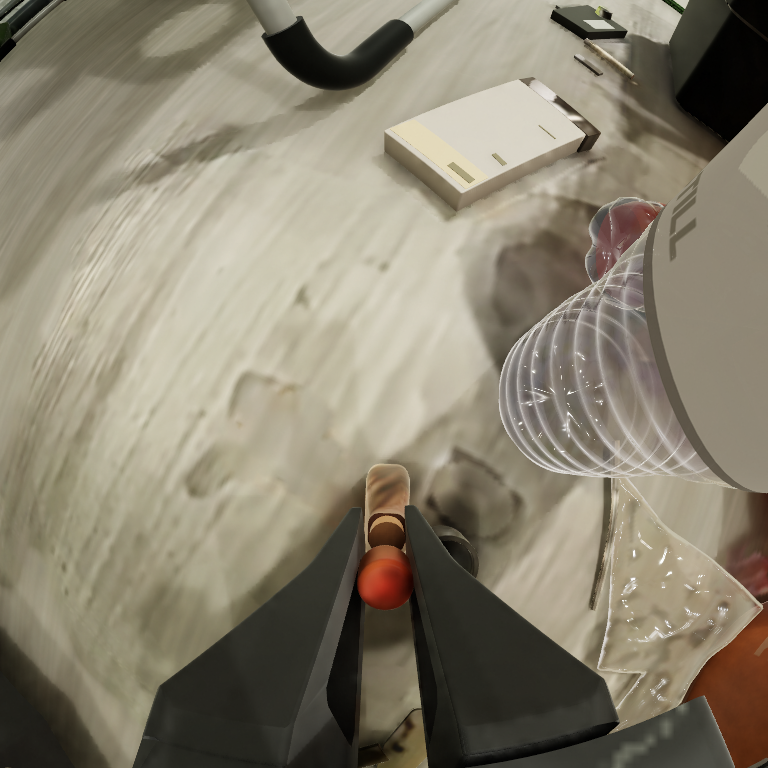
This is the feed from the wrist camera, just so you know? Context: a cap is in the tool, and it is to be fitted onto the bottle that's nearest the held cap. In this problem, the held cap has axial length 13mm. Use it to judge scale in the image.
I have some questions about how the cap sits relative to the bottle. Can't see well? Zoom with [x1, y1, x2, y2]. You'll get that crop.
[300, 480, 450, 630]
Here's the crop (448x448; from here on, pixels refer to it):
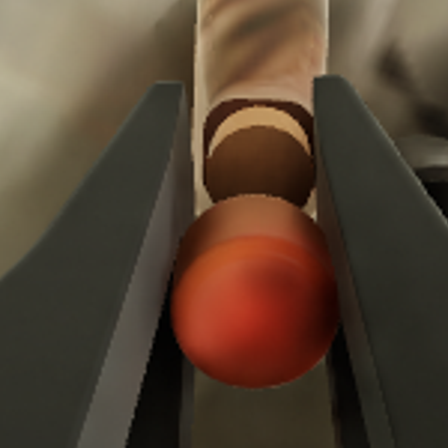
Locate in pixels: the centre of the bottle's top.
x=259, y=177
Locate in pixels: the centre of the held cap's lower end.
x=254, y=264
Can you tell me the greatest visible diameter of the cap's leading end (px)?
157 px
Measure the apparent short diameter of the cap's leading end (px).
144 px
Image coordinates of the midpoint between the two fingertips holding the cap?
x=251, y=126
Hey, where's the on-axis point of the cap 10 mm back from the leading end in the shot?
x=255, y=304
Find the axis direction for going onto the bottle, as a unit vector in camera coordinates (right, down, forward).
[0.01, 0.16, 0.99]
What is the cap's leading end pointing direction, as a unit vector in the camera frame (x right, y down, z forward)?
[0.00, 0.16, 0.99]
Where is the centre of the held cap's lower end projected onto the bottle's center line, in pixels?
x=259, y=195
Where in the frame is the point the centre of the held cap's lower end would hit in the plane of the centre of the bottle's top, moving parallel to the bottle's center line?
x=254, y=242
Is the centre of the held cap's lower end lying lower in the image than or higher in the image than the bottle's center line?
Lower
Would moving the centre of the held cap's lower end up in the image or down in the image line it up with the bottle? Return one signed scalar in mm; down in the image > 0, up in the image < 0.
-6
